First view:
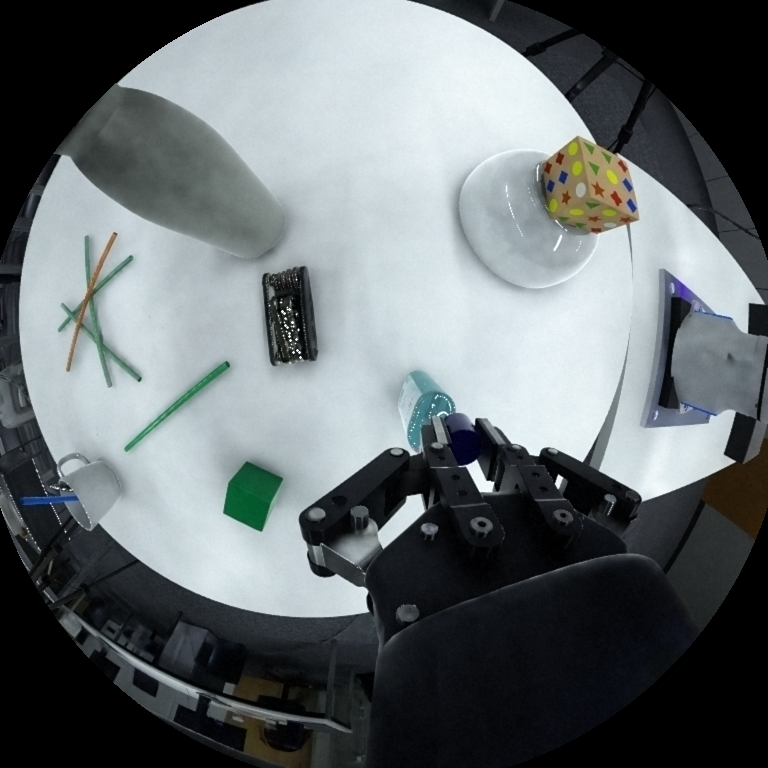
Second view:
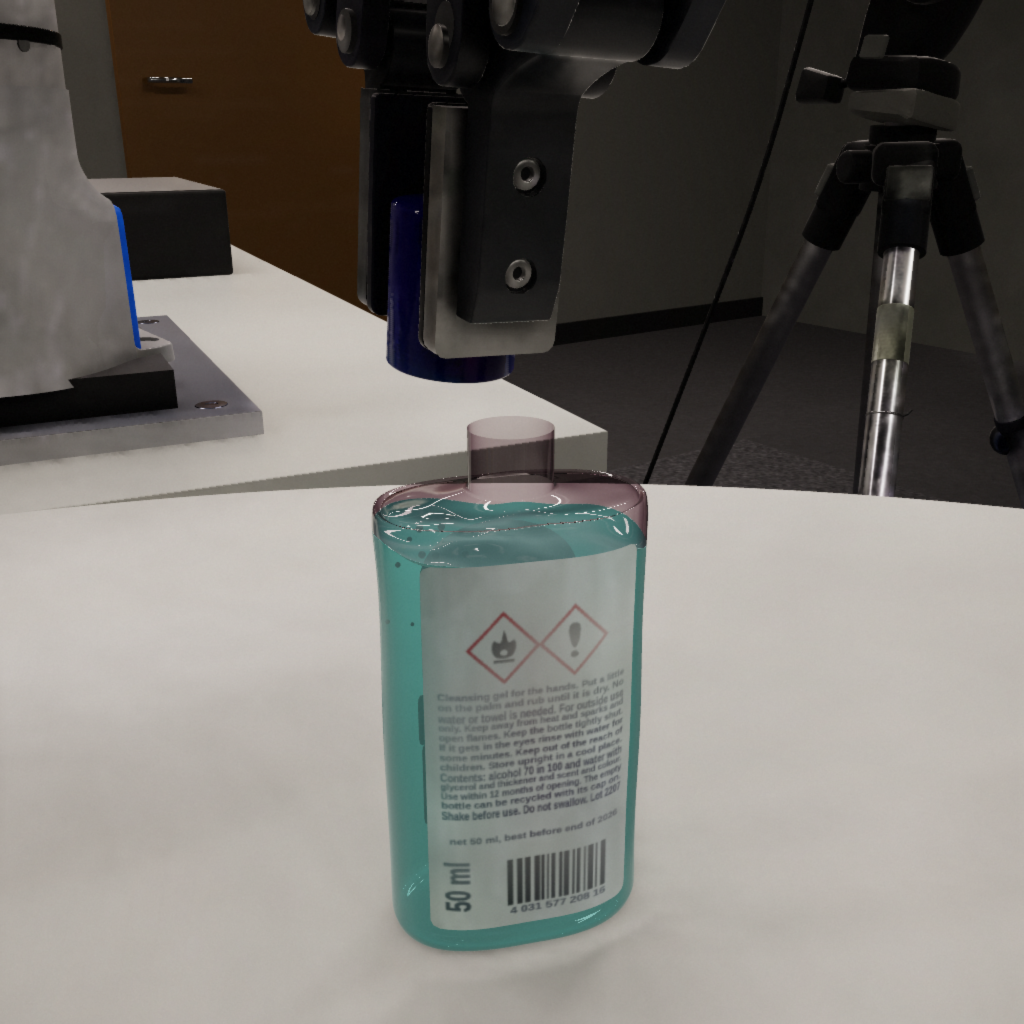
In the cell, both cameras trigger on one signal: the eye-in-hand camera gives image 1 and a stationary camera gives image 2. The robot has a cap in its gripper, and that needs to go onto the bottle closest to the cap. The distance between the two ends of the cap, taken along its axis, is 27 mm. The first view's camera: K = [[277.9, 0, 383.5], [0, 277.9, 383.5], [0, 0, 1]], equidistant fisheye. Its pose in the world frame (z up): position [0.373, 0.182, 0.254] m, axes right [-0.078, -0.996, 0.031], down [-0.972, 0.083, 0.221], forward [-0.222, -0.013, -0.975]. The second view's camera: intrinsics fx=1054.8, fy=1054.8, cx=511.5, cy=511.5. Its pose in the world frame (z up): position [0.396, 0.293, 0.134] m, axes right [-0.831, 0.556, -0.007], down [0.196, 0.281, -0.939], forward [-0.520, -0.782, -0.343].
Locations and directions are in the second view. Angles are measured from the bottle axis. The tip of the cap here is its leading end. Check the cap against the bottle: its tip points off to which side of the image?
Left

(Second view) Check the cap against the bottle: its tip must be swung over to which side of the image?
Right

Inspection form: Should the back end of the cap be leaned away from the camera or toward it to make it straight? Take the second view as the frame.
The back end should be leaned 5° away from the camera.

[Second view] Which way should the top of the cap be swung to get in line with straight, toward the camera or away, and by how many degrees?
Away from the camera, 5°

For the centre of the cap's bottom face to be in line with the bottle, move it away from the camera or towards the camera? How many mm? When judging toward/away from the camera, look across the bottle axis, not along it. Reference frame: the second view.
Towards, 6.7 mm

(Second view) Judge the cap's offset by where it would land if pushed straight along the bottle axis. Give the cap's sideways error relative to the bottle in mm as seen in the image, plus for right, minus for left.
-10.4 mm

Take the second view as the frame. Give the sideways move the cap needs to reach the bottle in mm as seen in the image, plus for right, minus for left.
+10.4 mm
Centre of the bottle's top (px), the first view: [432, 426]
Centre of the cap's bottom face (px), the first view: [455, 428]
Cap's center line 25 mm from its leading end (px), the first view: [462, 447]
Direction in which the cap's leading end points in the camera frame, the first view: [0.09, -0.27, 0.96]
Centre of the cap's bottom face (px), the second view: [450, 363]
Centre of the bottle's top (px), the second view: [512, 485]
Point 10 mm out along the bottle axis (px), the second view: [511, 430]
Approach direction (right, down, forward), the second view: [0.01, 0.94, 0.34]
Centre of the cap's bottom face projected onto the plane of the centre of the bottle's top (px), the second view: [453, 474]
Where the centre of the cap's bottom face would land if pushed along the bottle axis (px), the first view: [448, 417]

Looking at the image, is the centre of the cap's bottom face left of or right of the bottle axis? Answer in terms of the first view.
Right
